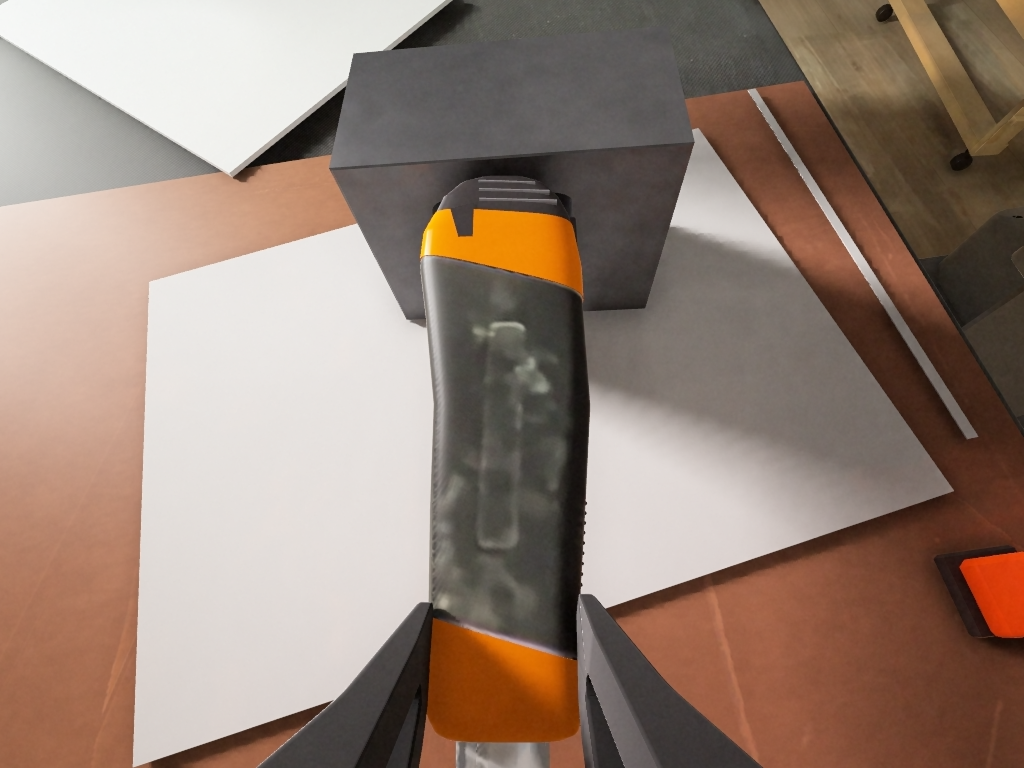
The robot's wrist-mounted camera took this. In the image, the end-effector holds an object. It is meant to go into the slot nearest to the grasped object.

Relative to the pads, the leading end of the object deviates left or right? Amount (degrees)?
Left, 1°

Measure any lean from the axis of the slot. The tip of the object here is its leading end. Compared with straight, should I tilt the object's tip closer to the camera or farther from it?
Farther from the camera.

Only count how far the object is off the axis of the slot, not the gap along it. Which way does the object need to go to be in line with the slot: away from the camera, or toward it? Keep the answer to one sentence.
It needs to go away from the camera.

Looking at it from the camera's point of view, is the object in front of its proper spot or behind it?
front

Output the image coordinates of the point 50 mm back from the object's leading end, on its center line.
(500, 338)

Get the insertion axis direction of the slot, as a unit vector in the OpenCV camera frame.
[0.00, -0.91, 0.42]

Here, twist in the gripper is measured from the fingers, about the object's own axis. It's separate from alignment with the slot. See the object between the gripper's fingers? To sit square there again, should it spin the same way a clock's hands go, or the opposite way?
It should spin the same way as a clock's hands, by 2°.

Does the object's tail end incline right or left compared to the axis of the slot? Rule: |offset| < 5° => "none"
none

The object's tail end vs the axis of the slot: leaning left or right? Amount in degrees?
0°

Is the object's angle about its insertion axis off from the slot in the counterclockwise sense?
No.

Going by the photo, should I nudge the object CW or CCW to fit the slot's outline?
Nudge it 4° CCW.

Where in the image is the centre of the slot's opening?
(503, 215)

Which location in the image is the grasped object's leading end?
(503, 189)

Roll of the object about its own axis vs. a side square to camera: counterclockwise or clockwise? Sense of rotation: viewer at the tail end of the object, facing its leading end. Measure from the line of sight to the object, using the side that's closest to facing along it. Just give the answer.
Counterclockwise

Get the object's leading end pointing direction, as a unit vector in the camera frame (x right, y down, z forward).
[0.01, -0.94, 0.34]

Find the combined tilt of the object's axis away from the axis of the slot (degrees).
5°
